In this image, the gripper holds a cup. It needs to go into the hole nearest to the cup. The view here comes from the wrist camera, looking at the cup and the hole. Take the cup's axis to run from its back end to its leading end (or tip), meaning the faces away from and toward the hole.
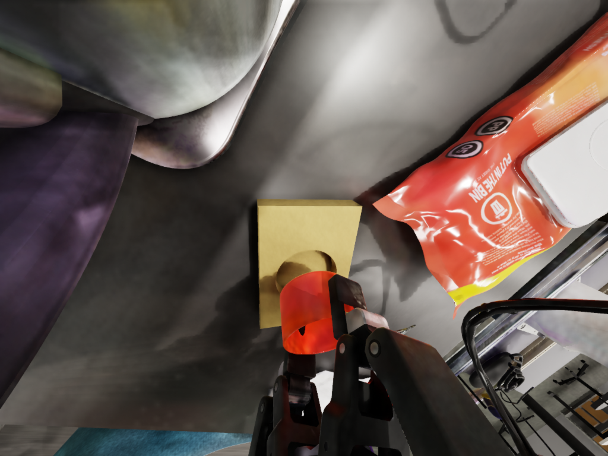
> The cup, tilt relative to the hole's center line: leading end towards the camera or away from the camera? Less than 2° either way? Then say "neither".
towards
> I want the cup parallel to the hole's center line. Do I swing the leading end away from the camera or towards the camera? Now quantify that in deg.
away, 13°
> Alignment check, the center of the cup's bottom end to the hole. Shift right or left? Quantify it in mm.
left, 0.3 mm
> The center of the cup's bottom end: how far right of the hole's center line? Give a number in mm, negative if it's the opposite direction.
0.3
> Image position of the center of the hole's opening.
(307, 277)
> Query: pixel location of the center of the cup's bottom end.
(312, 290)
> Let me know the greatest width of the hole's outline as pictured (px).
63 px
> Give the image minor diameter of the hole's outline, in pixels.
49 px
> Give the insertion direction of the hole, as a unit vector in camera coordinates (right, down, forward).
[-0.23, -0.40, 0.89]
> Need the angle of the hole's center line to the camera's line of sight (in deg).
41°
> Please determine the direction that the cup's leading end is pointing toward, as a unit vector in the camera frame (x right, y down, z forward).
[-0.19, -0.62, 0.76]
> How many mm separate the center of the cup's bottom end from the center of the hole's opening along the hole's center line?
16.2 mm
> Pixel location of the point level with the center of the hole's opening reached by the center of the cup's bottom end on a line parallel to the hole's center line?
(307, 277)
